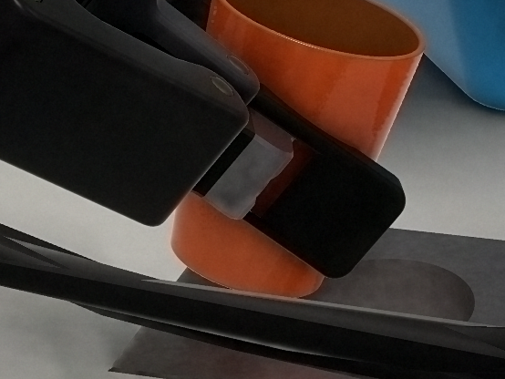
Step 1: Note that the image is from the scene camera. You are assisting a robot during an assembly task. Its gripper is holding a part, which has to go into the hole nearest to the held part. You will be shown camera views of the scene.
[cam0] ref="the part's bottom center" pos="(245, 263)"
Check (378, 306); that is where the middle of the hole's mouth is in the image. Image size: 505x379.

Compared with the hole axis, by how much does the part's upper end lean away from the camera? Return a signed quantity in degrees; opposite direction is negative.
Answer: 7

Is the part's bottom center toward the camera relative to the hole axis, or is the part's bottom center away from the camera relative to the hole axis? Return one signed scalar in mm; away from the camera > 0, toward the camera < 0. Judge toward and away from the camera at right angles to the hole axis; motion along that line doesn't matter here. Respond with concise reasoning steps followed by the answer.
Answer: Bottom at (245, 263), hole at (378, 306)
Gap along the axis ≈ 9.2 mm
Pushed straight in, it lands at (249, 304)
Its miss has a component of 14.1 px away from the camera
Scale that way ≈ 2.62 px/mm
Offset = 14.1 / 2.62 = 5.4 mm
Final answer: 5.4

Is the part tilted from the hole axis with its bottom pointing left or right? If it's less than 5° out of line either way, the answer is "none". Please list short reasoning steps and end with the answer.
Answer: Bottom at (245, 263)
50 mm back along its center line: (316, 26)
If it were straight, that would be at (220, 31)
The difference has a component of 95.1 px right
At about 5.36 px/mm, that's 95.1 / 5.36 = 17.7 mm
Its upper end leans asin(17.7 / 50) = 21° that way, so its bottom points left
Final answer: Left
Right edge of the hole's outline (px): (474, 298)
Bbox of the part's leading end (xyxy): [169, 228, 321, 300]
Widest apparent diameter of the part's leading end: 158 px
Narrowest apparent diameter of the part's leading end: 58 px
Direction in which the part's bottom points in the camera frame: [-0.25, 0.89, 0.38]
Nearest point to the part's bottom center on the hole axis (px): (375, 265)
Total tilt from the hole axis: 22°
